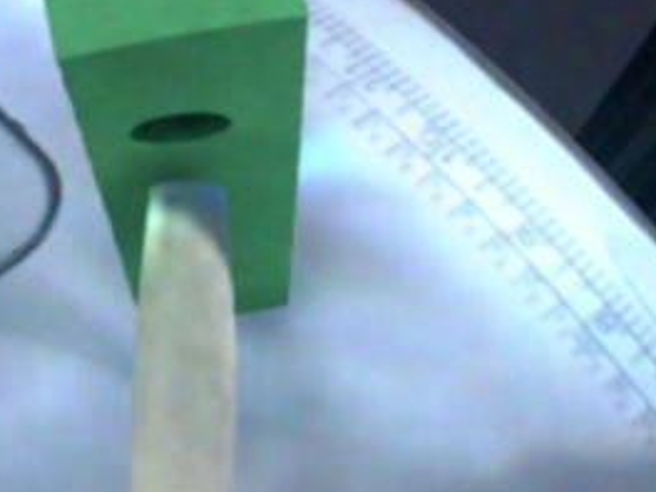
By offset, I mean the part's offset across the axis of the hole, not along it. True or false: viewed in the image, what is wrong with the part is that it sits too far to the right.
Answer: False
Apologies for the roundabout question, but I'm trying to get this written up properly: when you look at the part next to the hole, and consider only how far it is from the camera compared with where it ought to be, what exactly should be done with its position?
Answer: Move it closer to the camera
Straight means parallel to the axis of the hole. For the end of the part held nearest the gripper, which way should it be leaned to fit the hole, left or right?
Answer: right
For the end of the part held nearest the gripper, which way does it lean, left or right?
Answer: left
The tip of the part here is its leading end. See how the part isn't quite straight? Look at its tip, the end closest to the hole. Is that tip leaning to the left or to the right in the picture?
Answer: Right
